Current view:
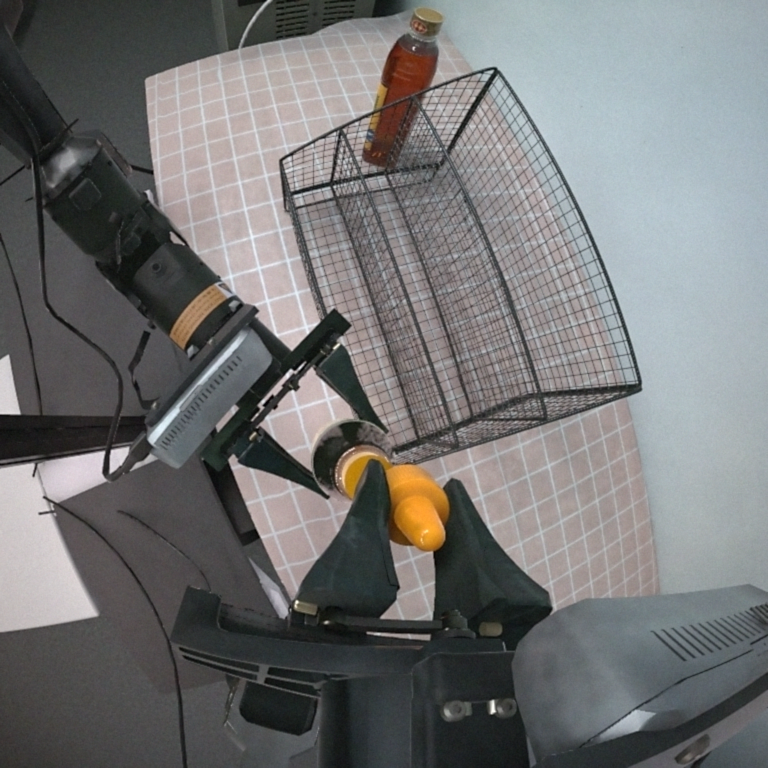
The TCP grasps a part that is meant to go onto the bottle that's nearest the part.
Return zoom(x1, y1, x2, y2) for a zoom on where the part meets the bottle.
zoom(310, 410, 490, 590)
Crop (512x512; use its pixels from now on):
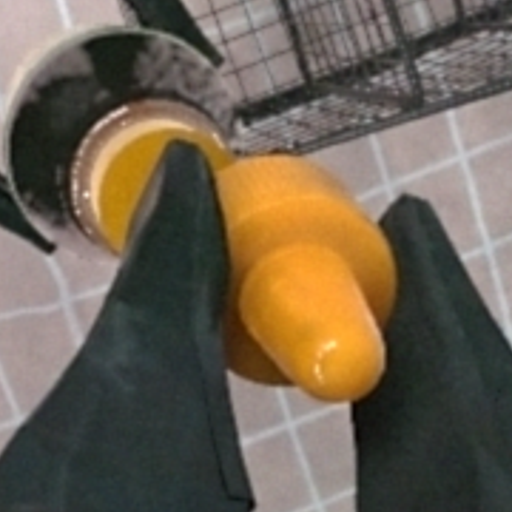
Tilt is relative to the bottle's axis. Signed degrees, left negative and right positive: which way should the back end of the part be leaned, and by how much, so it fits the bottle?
+3°
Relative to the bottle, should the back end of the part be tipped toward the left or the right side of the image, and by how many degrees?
Toward the right side, 3 degrees
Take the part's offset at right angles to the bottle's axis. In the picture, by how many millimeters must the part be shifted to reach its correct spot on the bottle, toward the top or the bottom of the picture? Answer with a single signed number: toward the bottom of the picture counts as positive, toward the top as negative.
-5.3 mm
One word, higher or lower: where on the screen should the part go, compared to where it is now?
higher
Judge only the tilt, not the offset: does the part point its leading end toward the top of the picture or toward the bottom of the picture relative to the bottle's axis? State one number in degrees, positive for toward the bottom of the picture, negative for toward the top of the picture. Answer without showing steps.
-7
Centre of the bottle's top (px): (172, 201)
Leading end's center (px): (269, 251)
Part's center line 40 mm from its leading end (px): (332, 355)
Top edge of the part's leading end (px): (272, 154)
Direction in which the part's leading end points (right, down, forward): [-0.14, -0.04, 0.99]
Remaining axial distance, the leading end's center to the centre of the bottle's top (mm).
Unclear when looking along the axis: roughly 2 to 22 mm. A side view would help.
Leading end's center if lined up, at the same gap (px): (191, 221)
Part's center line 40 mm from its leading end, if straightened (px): (348, 317)
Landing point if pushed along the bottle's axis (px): (242, 228)
